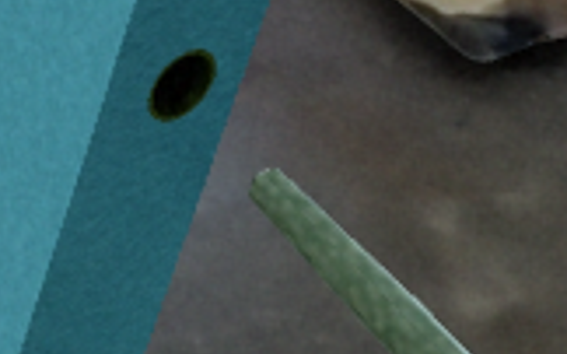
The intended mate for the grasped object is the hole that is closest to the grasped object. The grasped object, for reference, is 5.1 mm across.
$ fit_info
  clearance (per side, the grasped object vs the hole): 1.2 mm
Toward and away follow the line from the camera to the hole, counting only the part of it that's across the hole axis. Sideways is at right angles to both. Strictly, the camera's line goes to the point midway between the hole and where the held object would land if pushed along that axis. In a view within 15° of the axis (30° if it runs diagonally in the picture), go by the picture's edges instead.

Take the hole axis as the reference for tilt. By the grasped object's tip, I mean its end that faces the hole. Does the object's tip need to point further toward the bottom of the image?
Yes
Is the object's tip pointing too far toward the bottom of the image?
No
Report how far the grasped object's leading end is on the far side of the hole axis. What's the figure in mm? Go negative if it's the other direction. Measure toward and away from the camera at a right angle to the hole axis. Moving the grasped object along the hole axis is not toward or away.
1.3
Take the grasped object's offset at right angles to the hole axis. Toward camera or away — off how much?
1.3 mm away from the camera.
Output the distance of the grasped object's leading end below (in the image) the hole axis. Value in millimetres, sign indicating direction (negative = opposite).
1.7
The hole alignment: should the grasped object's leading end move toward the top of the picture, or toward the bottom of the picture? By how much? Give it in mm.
1.7 mm up
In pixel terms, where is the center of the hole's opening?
[182, 85]
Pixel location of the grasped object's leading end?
[259, 179]
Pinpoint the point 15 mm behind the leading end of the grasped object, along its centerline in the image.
[355, 277]
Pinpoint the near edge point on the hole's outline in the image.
[166, 70]
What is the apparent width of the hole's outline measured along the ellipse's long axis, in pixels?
74
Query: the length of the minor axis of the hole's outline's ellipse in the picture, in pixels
43
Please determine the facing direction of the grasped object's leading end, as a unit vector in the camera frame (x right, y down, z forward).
[-0.61, -0.52, 0.60]
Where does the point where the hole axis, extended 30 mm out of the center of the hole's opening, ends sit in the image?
[377, 263]
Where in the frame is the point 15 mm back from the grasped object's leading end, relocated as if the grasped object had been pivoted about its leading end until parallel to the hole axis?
[359, 271]
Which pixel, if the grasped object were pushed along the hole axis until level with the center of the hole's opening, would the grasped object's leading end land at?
[176, 102]
